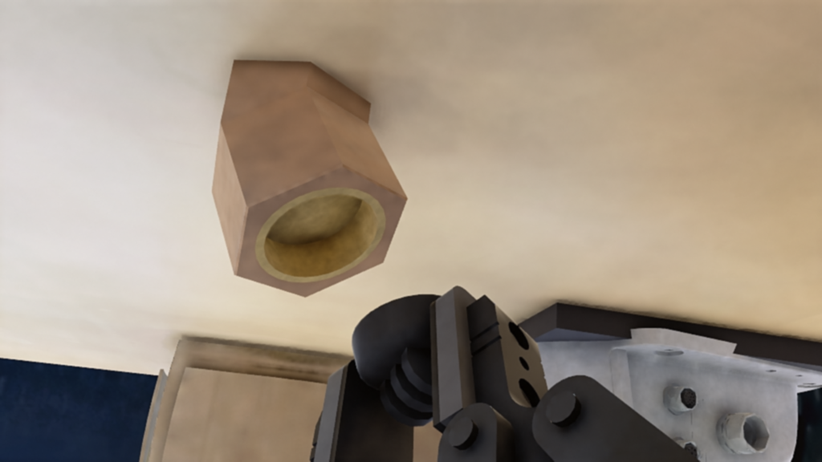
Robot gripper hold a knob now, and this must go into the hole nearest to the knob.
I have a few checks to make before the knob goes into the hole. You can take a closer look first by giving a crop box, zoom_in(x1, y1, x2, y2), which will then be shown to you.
zoom_in(150, 12, 600, 462)
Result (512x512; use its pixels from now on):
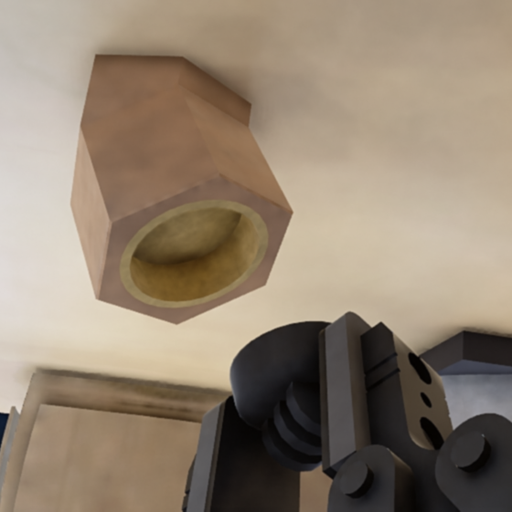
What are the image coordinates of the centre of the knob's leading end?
(293, 360)
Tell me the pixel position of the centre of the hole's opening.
(196, 256)
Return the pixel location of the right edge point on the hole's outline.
(258, 231)
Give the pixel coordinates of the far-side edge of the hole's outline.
(213, 293)
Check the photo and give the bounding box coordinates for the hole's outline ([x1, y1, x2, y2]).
[129, 207, 258, 301]
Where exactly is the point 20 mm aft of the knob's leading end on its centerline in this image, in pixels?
(319, 447)
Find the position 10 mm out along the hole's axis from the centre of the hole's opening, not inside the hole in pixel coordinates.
(208, 288)
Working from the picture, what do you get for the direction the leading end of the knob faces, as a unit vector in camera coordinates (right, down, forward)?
[-0.24, -0.73, 0.64]
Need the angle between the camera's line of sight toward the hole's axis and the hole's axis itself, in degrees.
50°
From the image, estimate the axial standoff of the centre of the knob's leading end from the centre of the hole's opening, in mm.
36 mm
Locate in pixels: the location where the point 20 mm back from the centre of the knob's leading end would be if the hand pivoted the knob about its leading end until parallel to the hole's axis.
(331, 444)
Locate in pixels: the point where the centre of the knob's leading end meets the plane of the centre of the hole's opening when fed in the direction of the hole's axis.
(238, 238)
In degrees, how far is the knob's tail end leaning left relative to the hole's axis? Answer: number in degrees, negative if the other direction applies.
7
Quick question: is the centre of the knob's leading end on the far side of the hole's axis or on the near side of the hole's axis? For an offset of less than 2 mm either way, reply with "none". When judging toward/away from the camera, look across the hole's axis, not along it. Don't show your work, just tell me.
none
